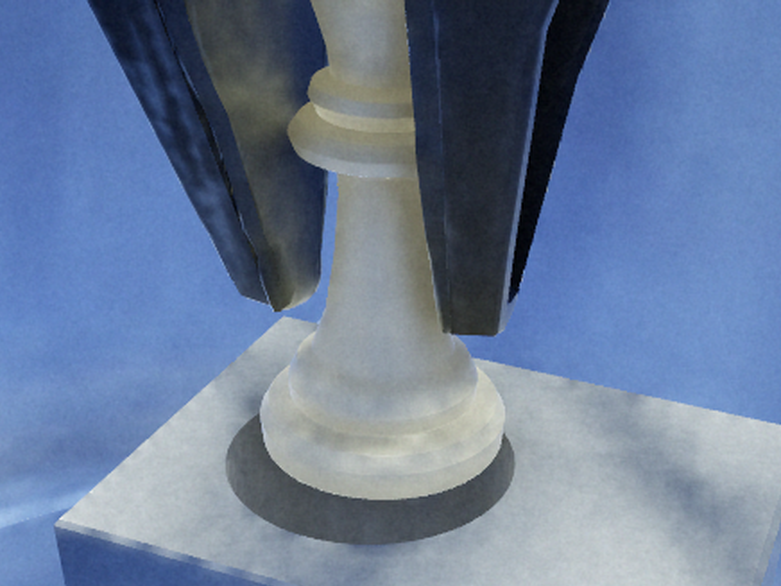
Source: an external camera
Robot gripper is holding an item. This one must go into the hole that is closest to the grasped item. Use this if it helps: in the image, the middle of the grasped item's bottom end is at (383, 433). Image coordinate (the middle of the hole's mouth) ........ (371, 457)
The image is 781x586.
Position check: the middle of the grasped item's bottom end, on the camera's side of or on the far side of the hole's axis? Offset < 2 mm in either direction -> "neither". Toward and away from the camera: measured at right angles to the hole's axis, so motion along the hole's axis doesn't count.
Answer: Far side
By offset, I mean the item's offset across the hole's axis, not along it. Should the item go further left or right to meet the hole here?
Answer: left
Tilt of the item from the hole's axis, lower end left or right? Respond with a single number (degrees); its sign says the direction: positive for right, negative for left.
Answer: 0
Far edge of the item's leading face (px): (382, 375)
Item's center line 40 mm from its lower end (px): (383, 55)
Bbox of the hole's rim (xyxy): [225, 384, 515, 544]
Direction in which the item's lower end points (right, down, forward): [-0.05, 0.82, 0.58]
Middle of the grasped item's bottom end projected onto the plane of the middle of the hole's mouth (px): (383, 441)
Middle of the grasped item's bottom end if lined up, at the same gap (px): (371, 449)
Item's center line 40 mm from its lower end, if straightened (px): (382, 57)
